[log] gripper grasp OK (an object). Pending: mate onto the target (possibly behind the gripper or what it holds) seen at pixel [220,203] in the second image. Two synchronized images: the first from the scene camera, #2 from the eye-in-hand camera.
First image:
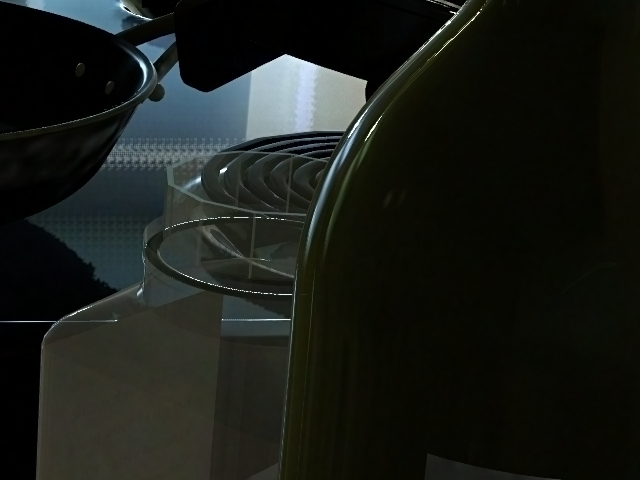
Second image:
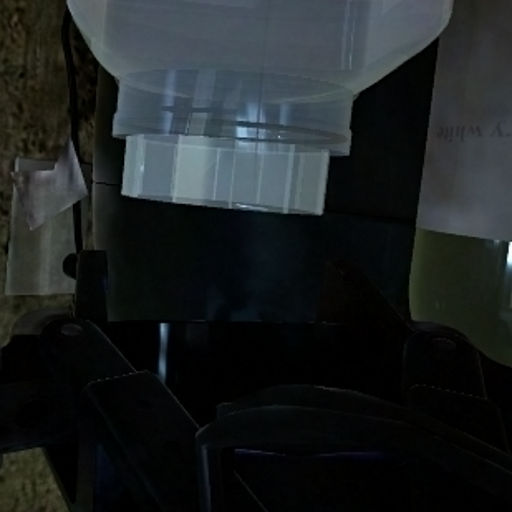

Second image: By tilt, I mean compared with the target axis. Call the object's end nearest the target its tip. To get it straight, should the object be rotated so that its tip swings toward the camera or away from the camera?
Toward the camera

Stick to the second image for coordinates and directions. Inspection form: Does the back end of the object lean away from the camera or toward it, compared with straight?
The back end leans 13° toward the camera.

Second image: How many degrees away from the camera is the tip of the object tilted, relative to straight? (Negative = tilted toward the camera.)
13°

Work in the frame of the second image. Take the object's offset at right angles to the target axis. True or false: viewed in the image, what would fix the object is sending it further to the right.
False

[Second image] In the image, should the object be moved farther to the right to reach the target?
No

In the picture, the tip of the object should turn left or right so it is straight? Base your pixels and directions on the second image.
right

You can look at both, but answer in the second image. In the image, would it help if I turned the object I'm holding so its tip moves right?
Yes

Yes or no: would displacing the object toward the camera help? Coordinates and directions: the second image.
No

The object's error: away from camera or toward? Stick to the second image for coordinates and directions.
Toward the camera.

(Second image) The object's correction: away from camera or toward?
Away from the camera.
